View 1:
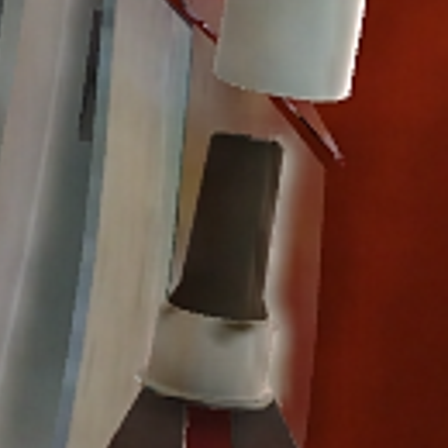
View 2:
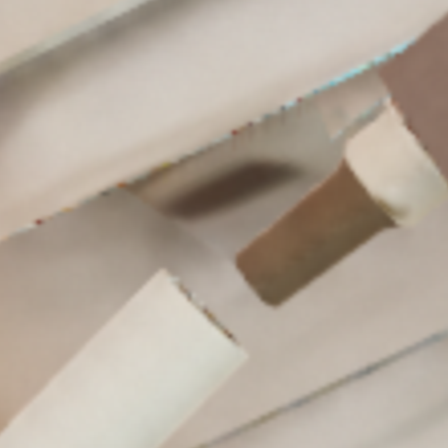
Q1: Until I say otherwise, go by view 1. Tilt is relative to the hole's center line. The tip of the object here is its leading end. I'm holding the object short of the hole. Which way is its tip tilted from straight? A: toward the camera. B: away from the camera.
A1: B
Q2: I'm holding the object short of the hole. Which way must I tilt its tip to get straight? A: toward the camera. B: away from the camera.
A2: A
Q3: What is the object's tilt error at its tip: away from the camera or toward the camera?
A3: The tip is off by 8.7° away from the camera.
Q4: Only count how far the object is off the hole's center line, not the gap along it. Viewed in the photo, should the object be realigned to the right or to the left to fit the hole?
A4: Right
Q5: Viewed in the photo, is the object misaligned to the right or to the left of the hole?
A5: Left
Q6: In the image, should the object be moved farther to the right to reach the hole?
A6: Yes
